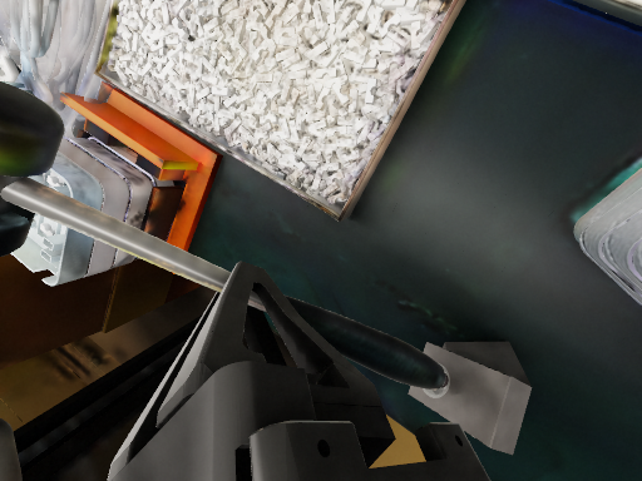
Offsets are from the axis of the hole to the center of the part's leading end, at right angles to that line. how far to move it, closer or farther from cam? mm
farther, 13.6 mm
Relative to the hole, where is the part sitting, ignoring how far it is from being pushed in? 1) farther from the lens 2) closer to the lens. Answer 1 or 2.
2
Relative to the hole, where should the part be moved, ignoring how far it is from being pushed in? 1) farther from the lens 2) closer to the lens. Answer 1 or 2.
1
